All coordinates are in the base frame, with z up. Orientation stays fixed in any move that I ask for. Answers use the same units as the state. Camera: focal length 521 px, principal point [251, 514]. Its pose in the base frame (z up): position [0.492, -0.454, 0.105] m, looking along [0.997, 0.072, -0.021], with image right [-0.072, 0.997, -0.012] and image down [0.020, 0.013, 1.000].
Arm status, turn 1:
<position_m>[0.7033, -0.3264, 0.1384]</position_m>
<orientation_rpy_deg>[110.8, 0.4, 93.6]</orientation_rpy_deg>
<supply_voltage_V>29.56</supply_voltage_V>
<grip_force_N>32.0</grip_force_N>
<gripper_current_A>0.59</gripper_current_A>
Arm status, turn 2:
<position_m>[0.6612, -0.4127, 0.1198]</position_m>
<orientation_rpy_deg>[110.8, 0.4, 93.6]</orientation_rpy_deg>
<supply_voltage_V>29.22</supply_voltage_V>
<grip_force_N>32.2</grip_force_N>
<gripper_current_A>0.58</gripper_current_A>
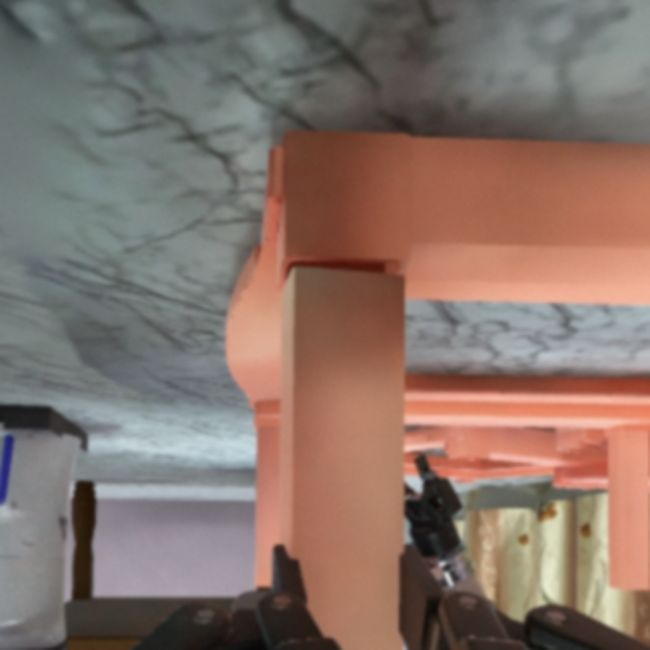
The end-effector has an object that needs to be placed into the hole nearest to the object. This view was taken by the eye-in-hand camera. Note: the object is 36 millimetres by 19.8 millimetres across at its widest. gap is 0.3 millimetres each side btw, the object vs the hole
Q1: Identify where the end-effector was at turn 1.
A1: [0.7033, -0.3264, 0.1384]

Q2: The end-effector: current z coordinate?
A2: 0.1198

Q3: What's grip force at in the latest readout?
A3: 32.2 N

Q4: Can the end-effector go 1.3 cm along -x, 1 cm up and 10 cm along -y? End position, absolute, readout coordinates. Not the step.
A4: [0.6482, -0.5127, 0.1298]
